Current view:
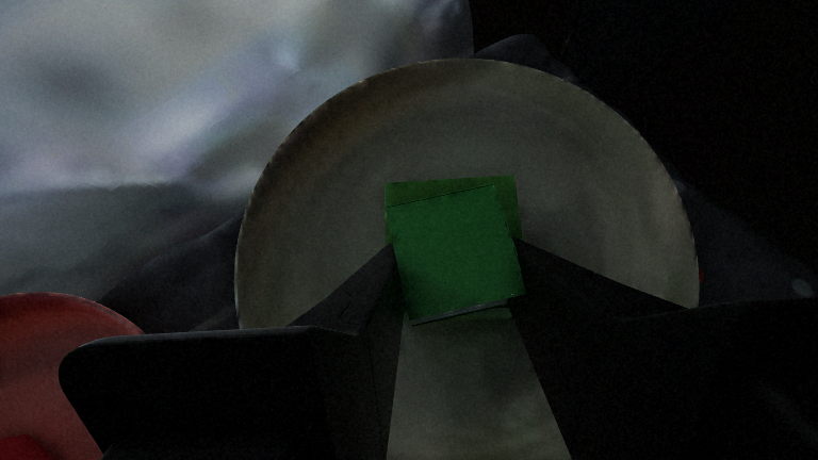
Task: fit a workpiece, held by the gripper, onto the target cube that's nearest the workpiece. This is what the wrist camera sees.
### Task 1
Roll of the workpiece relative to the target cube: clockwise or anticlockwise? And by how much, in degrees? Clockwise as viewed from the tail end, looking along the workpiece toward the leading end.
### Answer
Anticlockwise, 11°

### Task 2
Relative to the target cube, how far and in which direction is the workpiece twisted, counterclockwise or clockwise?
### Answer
It's twisted 11° counterclockwise.

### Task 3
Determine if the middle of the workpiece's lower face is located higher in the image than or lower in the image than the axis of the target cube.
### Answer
Lower

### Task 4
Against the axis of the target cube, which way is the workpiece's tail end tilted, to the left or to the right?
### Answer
Right

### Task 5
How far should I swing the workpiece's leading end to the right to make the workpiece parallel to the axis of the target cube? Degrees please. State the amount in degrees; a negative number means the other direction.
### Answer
+4

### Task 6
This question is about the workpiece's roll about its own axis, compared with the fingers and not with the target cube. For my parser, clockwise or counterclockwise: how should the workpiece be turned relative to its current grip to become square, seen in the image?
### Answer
clockwise

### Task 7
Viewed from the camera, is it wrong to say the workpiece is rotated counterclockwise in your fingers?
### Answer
No

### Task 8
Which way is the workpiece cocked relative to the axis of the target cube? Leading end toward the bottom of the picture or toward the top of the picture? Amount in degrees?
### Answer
Up, 1°

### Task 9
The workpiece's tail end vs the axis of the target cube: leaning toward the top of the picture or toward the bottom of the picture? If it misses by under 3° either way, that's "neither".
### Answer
neither
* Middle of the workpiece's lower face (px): (446, 271)
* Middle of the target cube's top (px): (452, 239)
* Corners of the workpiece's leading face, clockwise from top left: (393, 238), (478, 219), (504, 305), (412, 327)
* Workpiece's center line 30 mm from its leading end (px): (454, 248)
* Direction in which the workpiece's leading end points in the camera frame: [0.03, 0.31, 0.95]
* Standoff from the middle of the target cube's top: 3.6 mm
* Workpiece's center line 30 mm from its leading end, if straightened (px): (446, 246)
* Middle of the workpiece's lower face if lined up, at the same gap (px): (452, 236)
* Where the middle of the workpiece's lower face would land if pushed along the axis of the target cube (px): (446, 273)
